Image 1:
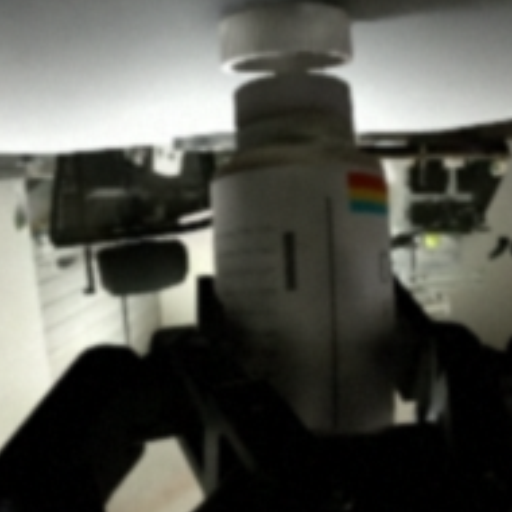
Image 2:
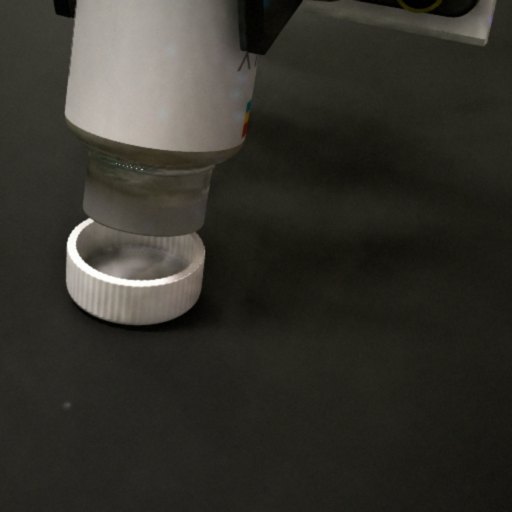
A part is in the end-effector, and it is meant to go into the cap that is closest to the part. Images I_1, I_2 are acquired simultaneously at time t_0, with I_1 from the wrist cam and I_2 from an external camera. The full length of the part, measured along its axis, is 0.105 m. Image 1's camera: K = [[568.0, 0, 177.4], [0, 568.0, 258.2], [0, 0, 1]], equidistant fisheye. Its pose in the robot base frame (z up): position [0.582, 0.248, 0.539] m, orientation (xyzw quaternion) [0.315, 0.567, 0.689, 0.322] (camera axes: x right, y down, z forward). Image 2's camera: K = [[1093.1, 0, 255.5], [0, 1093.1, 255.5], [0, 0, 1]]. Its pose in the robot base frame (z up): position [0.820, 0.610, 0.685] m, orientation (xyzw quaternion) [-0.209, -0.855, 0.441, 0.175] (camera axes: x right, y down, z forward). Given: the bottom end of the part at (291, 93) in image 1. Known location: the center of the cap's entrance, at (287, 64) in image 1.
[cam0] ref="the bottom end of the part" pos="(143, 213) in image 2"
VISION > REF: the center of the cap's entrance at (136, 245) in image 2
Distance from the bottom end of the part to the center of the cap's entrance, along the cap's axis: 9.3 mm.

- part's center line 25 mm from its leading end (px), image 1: (298, 176)
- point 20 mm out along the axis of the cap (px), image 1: (292, 130)
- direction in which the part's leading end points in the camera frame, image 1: [-0.03, -1.00, 0.06]
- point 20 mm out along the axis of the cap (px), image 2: (140, 186)
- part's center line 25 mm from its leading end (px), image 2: (155, 130)
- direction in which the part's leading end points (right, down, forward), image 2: [-0.16, 0.92, 0.36]
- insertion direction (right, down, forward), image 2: [-0.12, 0.83, 0.55]
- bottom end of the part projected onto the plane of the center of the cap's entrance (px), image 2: (141, 240)
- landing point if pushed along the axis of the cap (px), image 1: (289, 62)
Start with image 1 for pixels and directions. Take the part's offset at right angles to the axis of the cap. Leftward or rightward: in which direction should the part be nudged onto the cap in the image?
Leftward
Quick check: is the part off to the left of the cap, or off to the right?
It's off to the right.
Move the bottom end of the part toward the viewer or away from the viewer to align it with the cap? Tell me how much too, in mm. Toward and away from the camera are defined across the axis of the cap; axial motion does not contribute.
3.0 mm away
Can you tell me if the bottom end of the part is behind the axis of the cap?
no
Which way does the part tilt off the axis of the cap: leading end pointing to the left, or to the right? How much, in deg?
0.6 degrees left
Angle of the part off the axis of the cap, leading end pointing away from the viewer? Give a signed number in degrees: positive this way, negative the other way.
12.5
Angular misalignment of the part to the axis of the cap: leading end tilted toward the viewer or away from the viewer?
away
